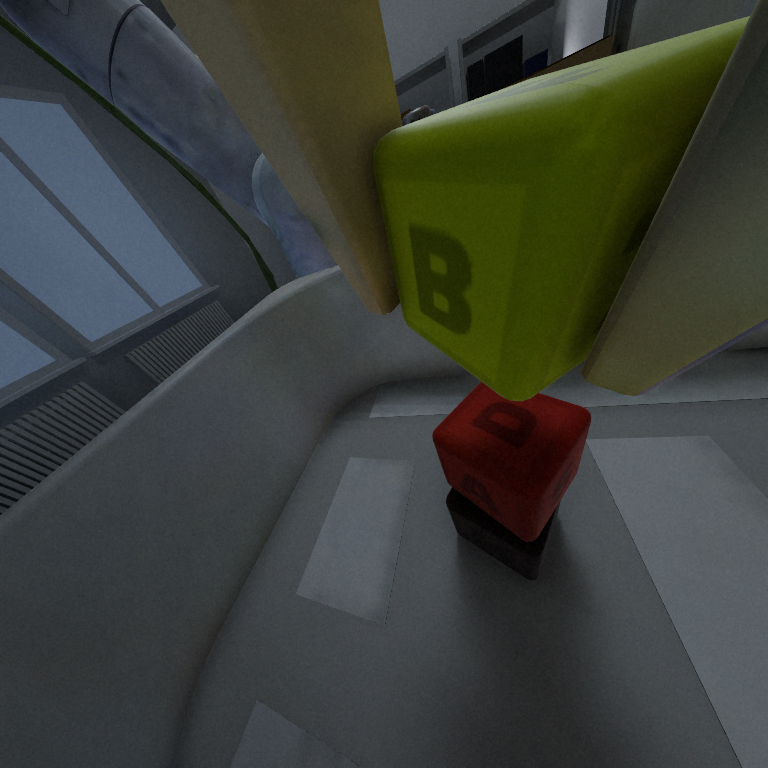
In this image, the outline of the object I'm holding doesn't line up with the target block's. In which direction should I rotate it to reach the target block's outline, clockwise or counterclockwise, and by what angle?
Counterclockwise, 13°.
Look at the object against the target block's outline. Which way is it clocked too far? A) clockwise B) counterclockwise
A
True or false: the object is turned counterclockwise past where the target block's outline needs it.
False
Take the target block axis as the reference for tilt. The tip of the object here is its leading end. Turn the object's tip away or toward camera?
toward
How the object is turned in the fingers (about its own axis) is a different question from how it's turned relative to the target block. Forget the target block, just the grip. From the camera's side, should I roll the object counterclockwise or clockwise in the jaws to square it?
counterclockwise
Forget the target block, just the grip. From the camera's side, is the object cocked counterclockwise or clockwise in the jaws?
clockwise
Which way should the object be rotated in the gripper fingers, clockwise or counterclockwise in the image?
Counterclockwise
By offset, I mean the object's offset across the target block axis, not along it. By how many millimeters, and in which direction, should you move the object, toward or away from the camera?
1 mm away from the camera
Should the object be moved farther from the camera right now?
Yes
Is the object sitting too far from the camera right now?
No
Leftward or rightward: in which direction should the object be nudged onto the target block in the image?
Leftward
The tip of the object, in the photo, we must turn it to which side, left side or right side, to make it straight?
right
